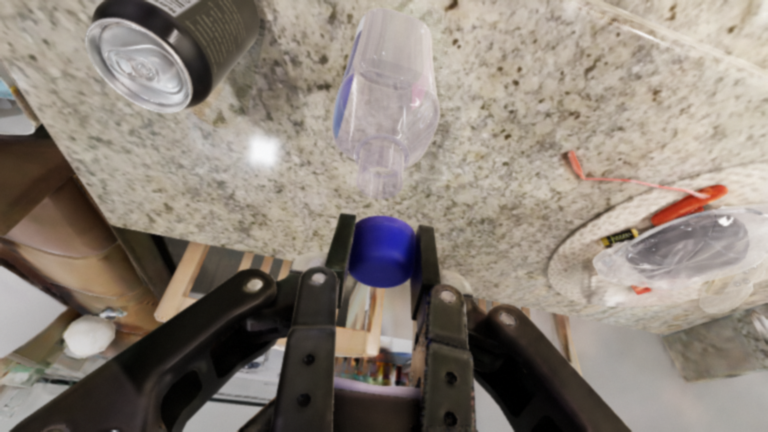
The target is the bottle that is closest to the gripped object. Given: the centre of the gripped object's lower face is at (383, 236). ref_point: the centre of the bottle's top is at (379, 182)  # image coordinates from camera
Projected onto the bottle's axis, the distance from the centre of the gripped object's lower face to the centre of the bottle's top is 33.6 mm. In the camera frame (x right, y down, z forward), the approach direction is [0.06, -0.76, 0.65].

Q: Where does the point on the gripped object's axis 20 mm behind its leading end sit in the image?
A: (379, 274)
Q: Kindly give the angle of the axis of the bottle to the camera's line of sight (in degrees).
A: 44°
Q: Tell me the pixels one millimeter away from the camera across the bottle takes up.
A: 1.4
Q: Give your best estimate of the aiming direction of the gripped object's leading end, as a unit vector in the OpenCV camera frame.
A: [0.08, -0.75, 0.65]
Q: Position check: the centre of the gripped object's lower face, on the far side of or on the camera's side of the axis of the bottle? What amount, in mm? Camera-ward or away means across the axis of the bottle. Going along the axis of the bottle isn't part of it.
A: far side, 2.3 mm
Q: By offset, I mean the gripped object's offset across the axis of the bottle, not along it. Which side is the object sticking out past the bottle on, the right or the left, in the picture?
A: right
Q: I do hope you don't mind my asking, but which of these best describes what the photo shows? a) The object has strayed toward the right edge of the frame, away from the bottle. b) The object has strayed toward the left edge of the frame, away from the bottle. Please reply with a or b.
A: a
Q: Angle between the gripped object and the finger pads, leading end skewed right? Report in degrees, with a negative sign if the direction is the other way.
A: 0
